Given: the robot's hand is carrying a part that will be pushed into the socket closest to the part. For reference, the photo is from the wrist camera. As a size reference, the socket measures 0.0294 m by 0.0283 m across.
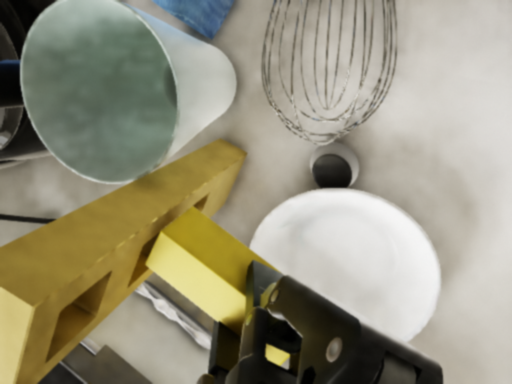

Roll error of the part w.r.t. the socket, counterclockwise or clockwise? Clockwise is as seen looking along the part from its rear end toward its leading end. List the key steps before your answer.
Across its leading end, its midline runs from (151, 248) to (183, 221)
Matched to the socket, that would run from (153, 244) to (182, 224)
So it's rolled about 9° counterclockwise
=> counterclockwise

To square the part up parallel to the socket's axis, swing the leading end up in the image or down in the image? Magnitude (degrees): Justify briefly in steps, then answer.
Leading end at (168, 234)
30 mm back along its center line: (215, 269)
If it were straight, that would be at (219, 263)
The difference has a component of 7.8 px down in the image
At about 2.04 px/mm, that's 7.8 / 2.04 = 3.8 mm
Its rear end leans asin(3.8 / 30) = 7° that way, so its leading end points up in the image
=> 7° down

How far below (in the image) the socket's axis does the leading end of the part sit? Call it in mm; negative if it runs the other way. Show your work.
Leading end at (168, 234), socket at (150, 254)
Gap along the axis ≈ 3.5 mm
Pushed straight in, it lands at (163, 230)
Its miss has a component of 26.4 px up in the image
Scale that way ≈ 2.01 px/mm
Offset = 26.4 / 2.01 = 13.1 mm
=> -13.1

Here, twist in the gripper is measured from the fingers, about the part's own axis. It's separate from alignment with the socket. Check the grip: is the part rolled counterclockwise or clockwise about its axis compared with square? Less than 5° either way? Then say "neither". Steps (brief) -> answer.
Across its leading end, its midline runs from (151, 248) to (183, 221)
Square in the fingers, that would run from (154, 243) to (181, 226)
So it's rolled about 14° counterclockwise
=> counterclockwise

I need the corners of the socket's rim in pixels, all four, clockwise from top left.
(143, 245), (172, 221), (156, 261), (126, 289)

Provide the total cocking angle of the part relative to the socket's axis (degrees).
7
